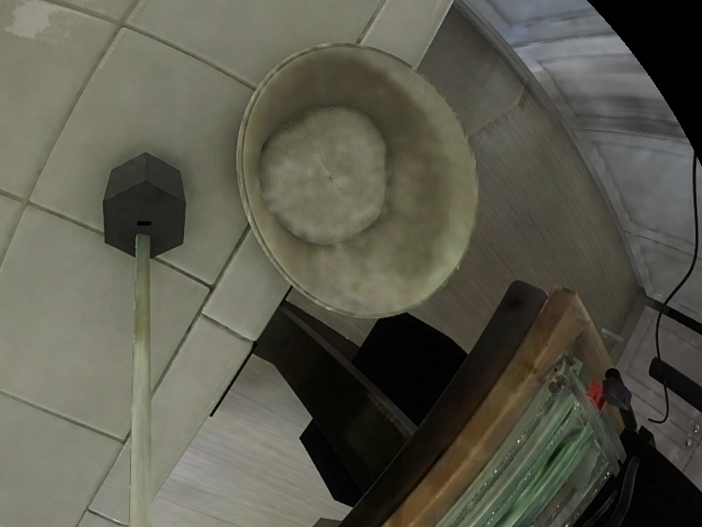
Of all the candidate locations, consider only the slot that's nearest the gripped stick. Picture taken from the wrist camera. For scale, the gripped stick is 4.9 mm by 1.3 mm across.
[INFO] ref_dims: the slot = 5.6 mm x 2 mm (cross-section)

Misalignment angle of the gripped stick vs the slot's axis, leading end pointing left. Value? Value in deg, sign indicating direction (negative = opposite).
0.9
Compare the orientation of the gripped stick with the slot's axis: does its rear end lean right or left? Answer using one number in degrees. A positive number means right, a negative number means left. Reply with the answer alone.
0.9
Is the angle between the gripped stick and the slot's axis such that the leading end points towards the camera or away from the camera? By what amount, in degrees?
5.9 deg towards
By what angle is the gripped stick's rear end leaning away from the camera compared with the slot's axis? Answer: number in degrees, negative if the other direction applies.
5.9
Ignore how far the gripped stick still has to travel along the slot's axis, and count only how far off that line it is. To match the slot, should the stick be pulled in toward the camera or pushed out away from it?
Pulled in
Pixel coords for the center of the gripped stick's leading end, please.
(143,236)
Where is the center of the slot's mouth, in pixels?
(144,223)
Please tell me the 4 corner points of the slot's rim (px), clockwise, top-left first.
(136,221), (151,221), (151,225), (136,225)
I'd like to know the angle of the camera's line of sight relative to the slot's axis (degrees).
24.9
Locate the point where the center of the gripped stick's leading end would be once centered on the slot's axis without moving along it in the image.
(143,230)
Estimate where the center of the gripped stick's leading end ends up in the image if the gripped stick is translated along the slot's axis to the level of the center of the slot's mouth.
(143,228)
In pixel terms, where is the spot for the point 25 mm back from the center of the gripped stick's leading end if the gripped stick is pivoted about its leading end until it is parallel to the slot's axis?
(141,269)
